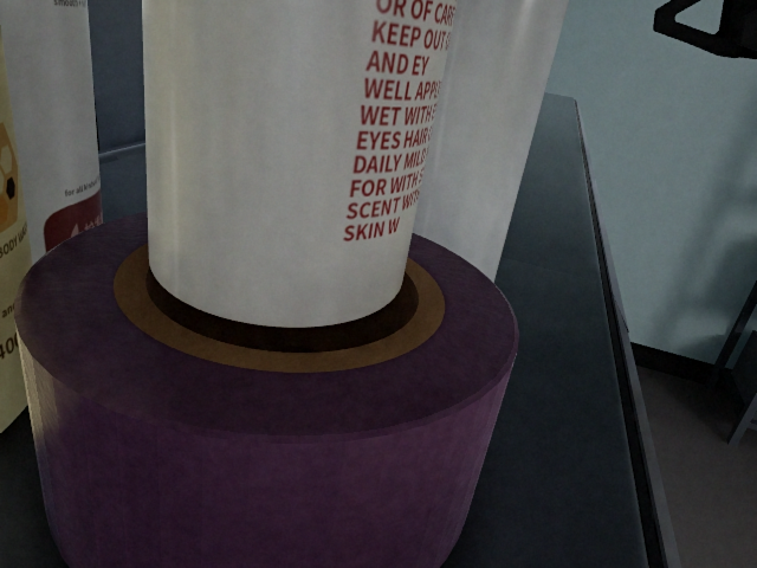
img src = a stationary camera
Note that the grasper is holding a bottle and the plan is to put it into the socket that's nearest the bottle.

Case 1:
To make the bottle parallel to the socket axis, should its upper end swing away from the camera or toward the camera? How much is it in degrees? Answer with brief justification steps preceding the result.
If it were straight, the bottle would be seen about 65° from end-on
It's seen about 65° from end-on
Its upper end leans 65 - 65 = 0°
Answer: 0°

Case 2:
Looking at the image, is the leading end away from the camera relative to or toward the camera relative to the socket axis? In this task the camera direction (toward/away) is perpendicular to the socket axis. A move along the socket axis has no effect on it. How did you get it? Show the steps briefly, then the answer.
Leading end at (281, 266), socket at (288, 278)
Gap along the axis ≈ 1.4 mm
Pushed straight in, it lands at (280, 272)
Its miss has a component of 5.5 px away from the camera
Scale that way ≈ 1.82 px/mm
Offset = 5.5 / 1.82 = 3.0 mm
Answer: away

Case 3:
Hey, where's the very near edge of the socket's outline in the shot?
(283, 352)

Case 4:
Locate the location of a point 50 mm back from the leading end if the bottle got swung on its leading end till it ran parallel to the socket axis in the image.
(298, 43)

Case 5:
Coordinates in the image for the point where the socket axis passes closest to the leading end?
(289, 273)
